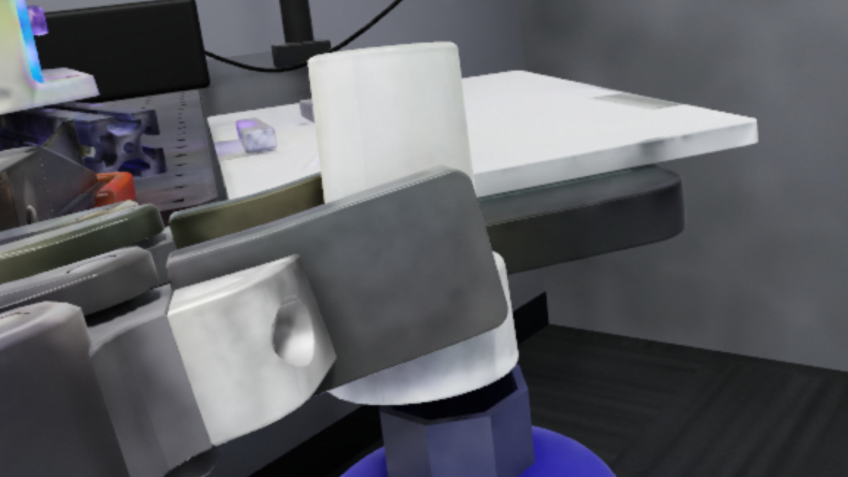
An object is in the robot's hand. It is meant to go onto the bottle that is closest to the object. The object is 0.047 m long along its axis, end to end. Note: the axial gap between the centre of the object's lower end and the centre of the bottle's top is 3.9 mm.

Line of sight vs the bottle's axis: 64.8°
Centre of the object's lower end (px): [422, 368]
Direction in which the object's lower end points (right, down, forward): [0.11, 0.99, 0.09]
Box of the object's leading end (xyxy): [323, 338, 518, 406]
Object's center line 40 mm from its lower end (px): [389, 99]

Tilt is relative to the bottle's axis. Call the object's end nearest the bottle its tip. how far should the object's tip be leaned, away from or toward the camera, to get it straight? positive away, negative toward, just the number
+6.1°

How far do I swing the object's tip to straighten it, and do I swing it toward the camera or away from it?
6.1°, away from the camera

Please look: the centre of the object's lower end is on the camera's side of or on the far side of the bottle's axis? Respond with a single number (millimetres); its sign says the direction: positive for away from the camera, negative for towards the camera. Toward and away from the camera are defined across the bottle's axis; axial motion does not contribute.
-0.9

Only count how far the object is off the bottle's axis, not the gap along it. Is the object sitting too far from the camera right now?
No
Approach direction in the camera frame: [0.10, 0.98, 0.20]
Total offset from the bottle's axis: 4.2 mm
